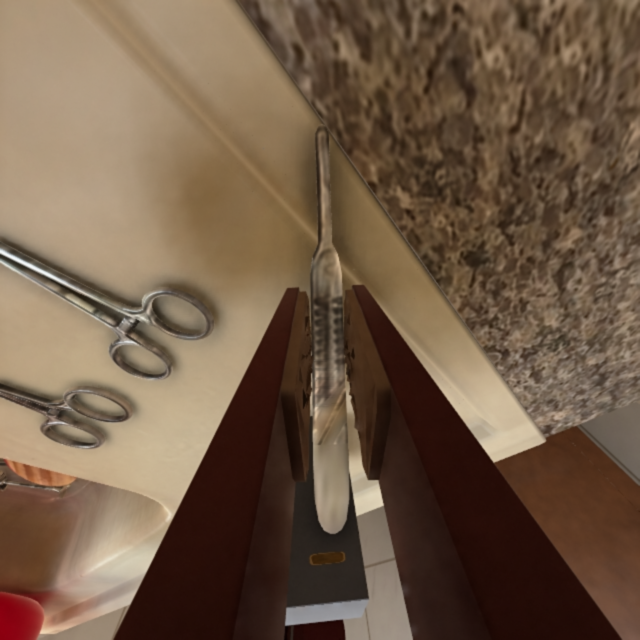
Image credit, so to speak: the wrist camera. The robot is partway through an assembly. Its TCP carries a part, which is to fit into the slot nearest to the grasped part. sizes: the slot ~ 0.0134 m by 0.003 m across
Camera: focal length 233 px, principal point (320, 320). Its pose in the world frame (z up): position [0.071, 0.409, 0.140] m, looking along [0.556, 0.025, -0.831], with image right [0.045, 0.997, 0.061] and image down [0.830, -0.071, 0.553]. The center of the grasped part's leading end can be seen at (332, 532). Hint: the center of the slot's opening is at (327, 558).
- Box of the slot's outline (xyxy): [311, 552, 343, 564]
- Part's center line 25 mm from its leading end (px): (331, 478)
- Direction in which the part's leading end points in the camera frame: [0.03, 0.97, 0.22]
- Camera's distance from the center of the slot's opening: 13.8 cm
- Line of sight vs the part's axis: 35°

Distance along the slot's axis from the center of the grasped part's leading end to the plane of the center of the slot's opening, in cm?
Unclear when looking along the axis: roughly 0.90 to 2.40 cm. A side view would help.
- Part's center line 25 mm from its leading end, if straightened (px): (331, 506)
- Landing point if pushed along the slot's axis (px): (333, 546)
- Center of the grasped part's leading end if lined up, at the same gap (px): (325, 544)

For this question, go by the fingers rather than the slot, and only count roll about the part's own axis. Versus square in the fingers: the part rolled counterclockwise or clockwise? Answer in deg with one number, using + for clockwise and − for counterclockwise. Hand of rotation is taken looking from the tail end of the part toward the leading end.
-1

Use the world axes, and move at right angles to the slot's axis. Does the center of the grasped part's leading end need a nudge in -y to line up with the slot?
Yes

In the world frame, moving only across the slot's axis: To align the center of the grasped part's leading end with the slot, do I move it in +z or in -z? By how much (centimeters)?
0.33 cm +z

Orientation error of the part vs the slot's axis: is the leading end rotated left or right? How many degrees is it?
1° left

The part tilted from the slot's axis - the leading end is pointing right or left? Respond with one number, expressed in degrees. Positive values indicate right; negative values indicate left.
-1

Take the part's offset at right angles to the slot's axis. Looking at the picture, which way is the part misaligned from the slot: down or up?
Up

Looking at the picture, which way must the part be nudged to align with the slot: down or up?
Down

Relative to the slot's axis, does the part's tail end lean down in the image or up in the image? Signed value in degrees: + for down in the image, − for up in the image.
-21

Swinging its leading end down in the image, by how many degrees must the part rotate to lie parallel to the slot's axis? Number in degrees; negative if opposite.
-21

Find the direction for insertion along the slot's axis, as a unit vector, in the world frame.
[1.00, 0.00, 0.00]

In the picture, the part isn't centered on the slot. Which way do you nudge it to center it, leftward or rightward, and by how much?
Leftward, 2.7 mm

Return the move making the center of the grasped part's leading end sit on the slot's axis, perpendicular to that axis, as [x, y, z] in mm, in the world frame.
[0.0, -2.9, 3.3]

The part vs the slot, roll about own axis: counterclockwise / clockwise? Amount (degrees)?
1° clockwise
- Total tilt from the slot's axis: 21°
